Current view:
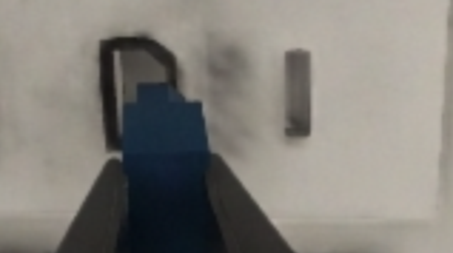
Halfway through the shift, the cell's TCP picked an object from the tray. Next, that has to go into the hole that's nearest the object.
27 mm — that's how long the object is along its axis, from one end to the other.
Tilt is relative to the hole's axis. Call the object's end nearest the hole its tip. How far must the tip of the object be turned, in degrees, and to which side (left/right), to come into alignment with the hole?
8 degrees, right
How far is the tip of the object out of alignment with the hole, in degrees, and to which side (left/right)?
8 degrees, left
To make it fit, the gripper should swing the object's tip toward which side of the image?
Right
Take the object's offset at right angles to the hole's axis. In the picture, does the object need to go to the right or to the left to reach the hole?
It needs to go to the left.
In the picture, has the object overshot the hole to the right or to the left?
It has overshot to the right.
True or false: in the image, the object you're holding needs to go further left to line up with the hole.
True
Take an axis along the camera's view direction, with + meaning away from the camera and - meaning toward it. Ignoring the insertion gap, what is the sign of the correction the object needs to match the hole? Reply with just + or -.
+
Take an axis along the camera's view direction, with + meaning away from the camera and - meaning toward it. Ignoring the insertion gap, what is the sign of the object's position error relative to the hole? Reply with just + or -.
-
